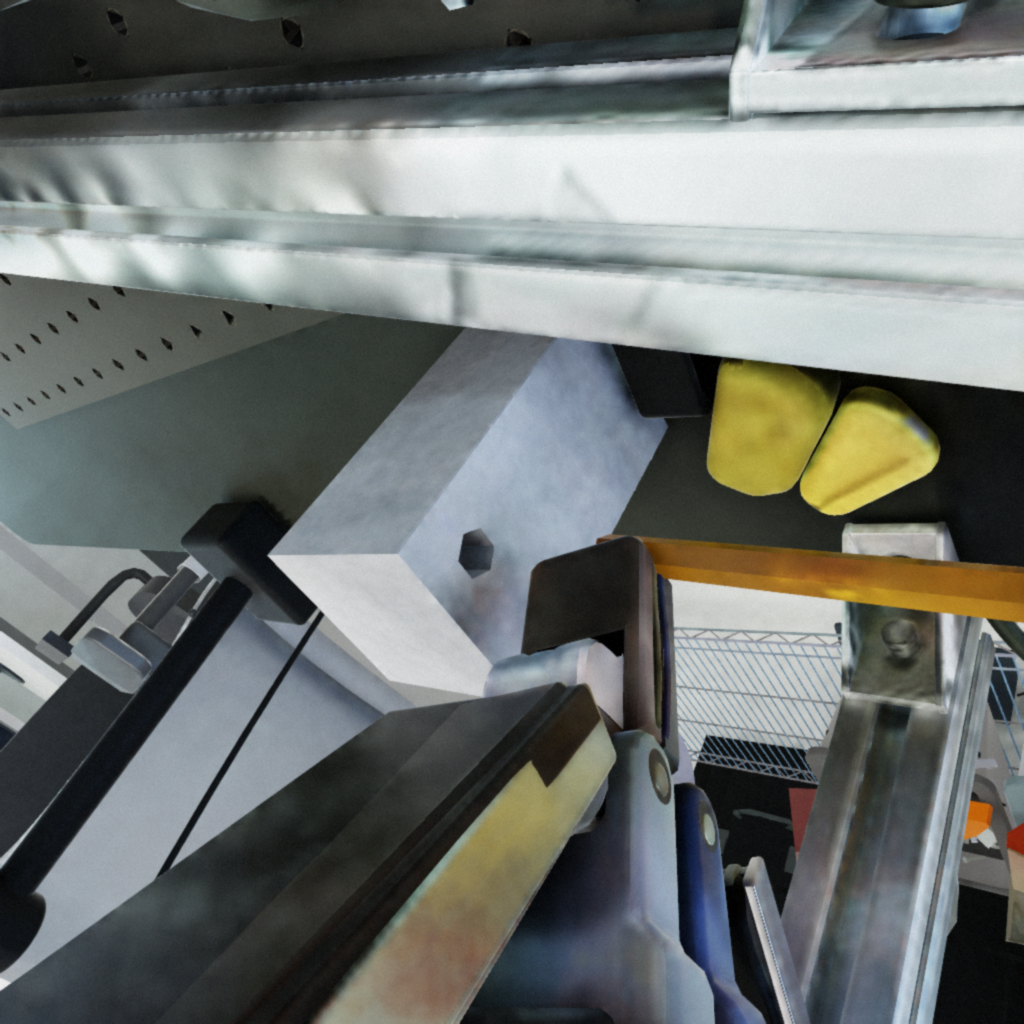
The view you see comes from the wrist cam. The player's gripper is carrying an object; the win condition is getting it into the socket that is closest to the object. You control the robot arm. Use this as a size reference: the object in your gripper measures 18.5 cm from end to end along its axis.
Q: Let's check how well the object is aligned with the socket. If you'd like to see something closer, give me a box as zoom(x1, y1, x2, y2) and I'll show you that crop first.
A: zoom(360, 380, 800, 820)
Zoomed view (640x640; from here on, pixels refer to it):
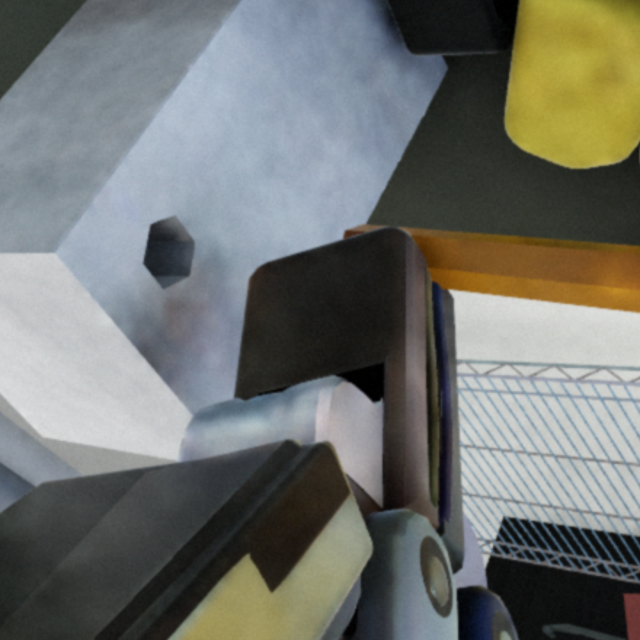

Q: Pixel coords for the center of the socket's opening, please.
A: [169, 252]

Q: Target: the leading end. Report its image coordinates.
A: [352, 250]

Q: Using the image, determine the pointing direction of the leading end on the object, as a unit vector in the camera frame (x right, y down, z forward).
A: [-0.70, -0.04, 0.71]

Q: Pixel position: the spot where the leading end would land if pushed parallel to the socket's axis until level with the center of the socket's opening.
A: [192, 252]

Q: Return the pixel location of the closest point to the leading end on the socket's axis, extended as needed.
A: [330, 250]

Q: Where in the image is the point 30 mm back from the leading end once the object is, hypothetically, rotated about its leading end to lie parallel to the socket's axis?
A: [575, 247]

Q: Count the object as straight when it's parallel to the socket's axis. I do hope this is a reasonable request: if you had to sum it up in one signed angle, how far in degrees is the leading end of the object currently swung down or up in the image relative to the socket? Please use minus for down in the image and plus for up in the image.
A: +4.9°

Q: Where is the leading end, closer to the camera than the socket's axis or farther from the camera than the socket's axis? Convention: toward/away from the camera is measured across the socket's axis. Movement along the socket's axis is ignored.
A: Farther

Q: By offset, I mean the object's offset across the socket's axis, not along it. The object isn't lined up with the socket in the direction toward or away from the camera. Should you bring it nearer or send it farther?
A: Nearer

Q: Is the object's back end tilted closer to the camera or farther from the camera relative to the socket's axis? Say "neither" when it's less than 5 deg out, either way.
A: neither

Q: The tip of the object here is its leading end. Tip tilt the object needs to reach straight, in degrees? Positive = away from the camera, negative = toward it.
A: -2.7°
